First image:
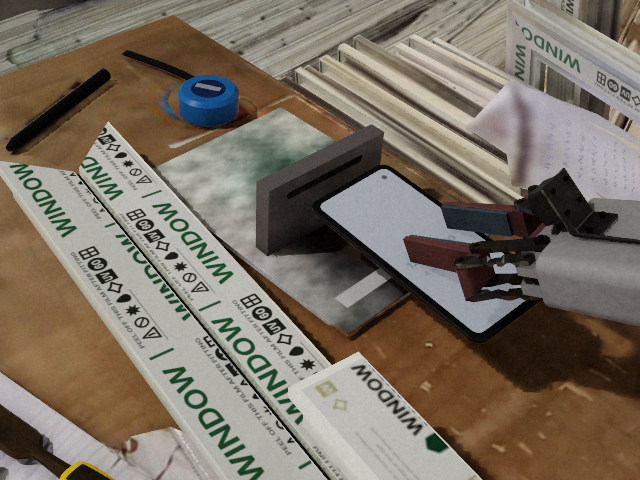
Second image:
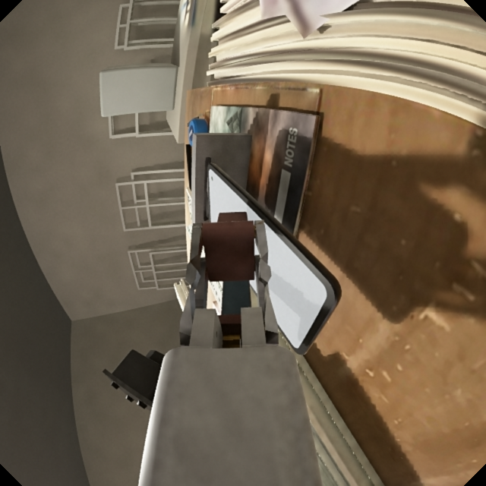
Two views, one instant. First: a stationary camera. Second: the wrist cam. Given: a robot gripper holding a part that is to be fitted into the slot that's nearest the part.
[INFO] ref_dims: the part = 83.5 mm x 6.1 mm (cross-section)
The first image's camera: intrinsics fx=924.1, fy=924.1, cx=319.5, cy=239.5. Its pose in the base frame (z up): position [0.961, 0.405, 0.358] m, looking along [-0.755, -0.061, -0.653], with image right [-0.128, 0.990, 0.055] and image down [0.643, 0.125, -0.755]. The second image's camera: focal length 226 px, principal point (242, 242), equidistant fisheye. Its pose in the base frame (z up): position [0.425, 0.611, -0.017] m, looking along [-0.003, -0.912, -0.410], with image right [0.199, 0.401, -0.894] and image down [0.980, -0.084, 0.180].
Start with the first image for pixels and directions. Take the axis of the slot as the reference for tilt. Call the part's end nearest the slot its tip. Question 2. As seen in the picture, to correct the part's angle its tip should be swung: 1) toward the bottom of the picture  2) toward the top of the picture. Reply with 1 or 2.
1

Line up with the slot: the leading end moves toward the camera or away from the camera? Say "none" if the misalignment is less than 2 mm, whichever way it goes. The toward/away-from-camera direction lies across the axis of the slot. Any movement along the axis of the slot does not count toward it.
none

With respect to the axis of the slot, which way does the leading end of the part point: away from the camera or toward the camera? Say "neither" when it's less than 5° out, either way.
neither

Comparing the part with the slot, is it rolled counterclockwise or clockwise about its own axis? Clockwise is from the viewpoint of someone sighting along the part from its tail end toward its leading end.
Counterclockwise

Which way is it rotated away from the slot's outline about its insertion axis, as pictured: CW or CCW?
CCW

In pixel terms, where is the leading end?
(346, 184)

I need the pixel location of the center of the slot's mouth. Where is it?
(325, 176)

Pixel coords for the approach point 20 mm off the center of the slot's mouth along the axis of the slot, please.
(342, 188)

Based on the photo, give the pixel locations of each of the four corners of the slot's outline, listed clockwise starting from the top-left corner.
(287, 193), (362, 154), (361, 161), (287, 200)

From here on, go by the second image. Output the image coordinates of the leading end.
(210, 195)

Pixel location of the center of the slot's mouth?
(206, 190)

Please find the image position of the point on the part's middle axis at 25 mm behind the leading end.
(218, 205)

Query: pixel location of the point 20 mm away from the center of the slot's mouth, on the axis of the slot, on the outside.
(212, 197)

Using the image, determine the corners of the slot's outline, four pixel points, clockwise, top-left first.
(205, 157), (211, 156), (208, 220), (203, 221)

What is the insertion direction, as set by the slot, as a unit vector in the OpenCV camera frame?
[-0.44, -0.56, 0.71]

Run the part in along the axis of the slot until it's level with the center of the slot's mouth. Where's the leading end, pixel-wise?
(205, 188)

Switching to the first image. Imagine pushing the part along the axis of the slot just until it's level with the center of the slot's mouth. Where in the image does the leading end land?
(328, 172)
